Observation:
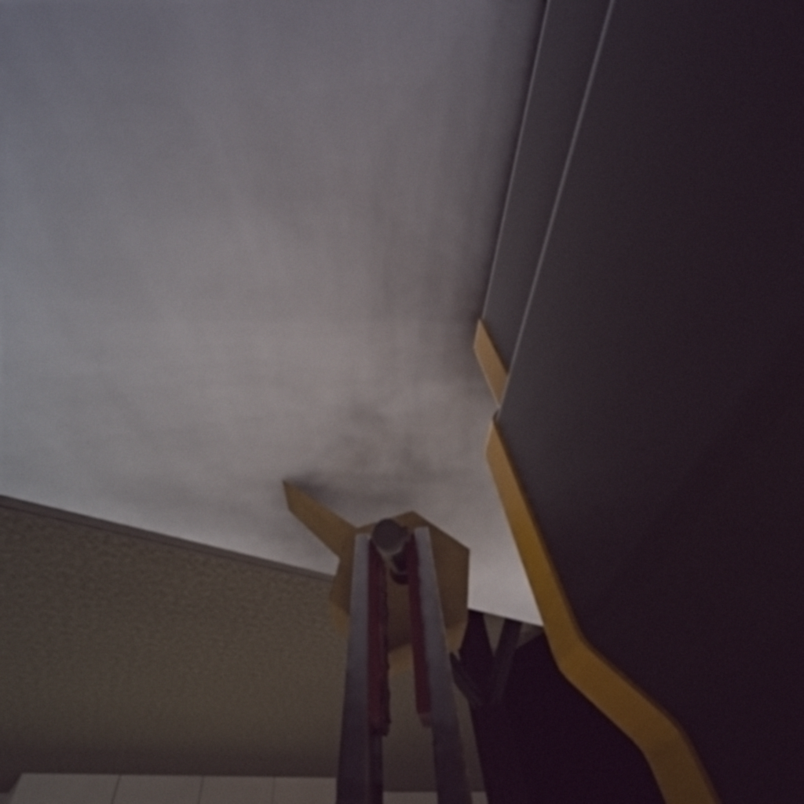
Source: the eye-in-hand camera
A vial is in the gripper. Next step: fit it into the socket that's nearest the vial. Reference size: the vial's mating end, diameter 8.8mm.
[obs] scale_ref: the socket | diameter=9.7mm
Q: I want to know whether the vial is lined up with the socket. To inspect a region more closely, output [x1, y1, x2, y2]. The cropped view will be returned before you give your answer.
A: [320, 480, 470, 630]
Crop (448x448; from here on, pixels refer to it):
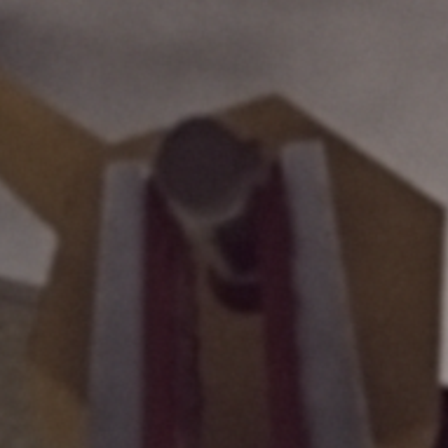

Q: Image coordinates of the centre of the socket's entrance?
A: (247, 274)

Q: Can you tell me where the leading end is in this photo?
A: (243, 242)

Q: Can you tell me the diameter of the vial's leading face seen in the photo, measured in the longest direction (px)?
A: 80 px

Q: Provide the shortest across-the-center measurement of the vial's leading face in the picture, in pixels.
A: 75 px

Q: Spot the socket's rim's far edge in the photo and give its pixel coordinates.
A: (249, 237)

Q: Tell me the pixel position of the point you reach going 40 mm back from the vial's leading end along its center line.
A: (207, 176)

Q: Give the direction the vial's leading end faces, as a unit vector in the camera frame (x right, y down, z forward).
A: [0.08, 0.46, 0.88]

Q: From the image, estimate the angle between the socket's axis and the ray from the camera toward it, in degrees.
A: 29°

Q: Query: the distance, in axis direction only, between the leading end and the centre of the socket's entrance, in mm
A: 8 mm

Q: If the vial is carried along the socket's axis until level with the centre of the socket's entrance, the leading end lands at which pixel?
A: (241, 278)

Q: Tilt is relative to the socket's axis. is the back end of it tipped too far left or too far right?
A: left

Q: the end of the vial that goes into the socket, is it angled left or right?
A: right

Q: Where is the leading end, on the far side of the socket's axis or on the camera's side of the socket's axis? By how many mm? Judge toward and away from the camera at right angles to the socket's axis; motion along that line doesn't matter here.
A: camera's side, 1 mm

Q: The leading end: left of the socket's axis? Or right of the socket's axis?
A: left

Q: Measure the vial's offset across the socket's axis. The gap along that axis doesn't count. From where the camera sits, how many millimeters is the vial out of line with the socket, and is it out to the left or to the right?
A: 1 mm, to the left

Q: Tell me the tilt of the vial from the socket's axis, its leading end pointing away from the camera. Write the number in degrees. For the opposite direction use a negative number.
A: 23
